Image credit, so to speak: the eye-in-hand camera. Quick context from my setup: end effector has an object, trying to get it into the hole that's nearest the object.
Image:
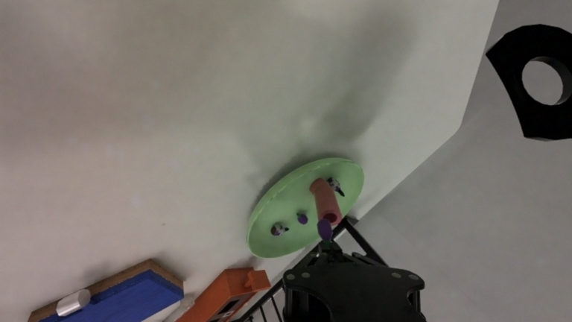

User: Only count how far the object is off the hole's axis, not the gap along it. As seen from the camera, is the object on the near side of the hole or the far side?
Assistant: near
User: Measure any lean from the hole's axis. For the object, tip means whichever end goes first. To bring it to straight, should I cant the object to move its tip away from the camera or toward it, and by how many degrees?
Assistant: Tip away from the camera, 7°
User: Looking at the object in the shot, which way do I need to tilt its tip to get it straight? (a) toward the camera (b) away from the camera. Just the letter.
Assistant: b
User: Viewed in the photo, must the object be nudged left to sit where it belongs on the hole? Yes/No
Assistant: No
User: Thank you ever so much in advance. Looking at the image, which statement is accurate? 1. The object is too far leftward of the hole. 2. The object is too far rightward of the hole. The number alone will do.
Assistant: 1
